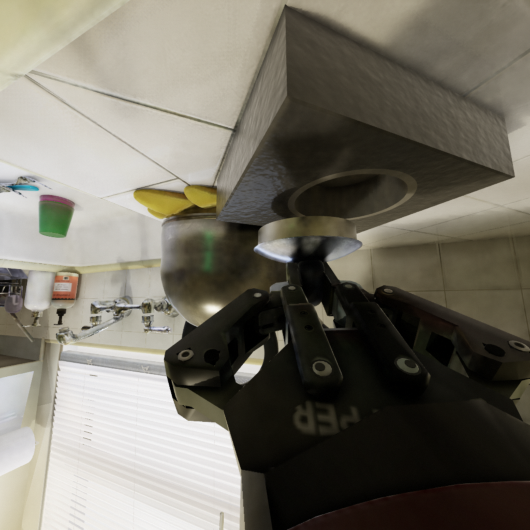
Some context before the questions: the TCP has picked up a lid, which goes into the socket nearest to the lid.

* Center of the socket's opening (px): (346, 201)
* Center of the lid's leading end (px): (305, 231)
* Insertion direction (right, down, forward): [0.00, -0.99, 0.15]
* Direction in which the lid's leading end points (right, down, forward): [-0.01, -0.99, 0.13]
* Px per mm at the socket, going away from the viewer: 0.6
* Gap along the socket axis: 22 mm
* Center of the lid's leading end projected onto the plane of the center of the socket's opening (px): (304, 202)
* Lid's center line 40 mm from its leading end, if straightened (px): (307, 287)
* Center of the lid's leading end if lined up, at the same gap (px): (348, 231)
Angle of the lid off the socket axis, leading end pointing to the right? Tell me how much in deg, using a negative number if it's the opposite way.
0.0
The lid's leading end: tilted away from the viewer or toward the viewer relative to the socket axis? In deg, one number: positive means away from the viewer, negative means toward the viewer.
-1.1
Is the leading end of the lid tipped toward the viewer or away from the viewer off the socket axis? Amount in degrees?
Toward, 1.1°
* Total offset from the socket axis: 31 mm
